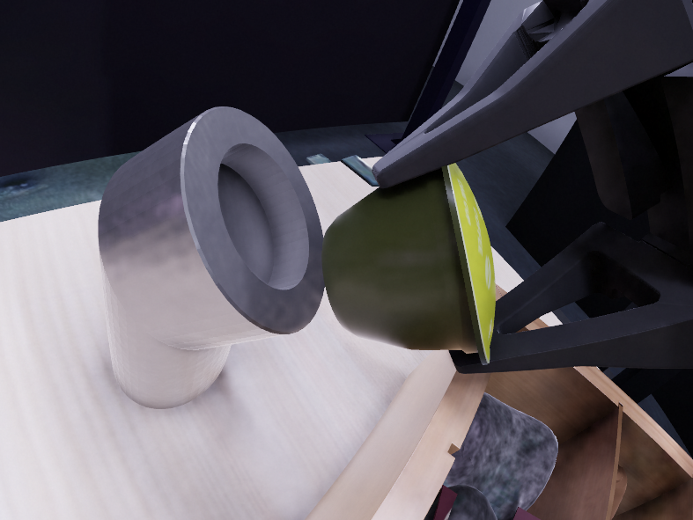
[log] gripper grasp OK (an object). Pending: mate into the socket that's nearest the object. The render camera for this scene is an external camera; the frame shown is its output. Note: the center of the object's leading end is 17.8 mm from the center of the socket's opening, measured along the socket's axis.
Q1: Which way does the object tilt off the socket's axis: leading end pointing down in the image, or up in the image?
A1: up
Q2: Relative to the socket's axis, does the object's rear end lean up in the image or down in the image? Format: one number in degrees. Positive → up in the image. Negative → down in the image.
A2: -4
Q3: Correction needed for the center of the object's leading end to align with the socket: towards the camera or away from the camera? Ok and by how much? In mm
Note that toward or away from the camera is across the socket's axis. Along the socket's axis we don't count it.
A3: away, 4.2 mm
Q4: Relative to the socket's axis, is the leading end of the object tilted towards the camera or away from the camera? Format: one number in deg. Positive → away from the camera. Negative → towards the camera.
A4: -1
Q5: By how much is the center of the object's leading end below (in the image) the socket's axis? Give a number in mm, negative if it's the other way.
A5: 23.3
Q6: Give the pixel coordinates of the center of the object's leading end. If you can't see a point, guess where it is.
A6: (342, 278)
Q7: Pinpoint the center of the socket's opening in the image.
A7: (269, 214)
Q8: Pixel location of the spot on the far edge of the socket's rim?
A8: (302, 209)
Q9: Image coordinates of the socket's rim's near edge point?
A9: (223, 221)
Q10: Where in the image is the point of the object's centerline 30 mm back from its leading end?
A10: (453, 256)
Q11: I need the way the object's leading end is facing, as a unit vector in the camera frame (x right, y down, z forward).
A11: [-0.83, 0.20, 0.51]
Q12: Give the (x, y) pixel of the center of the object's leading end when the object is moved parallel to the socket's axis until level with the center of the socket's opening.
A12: (286, 292)
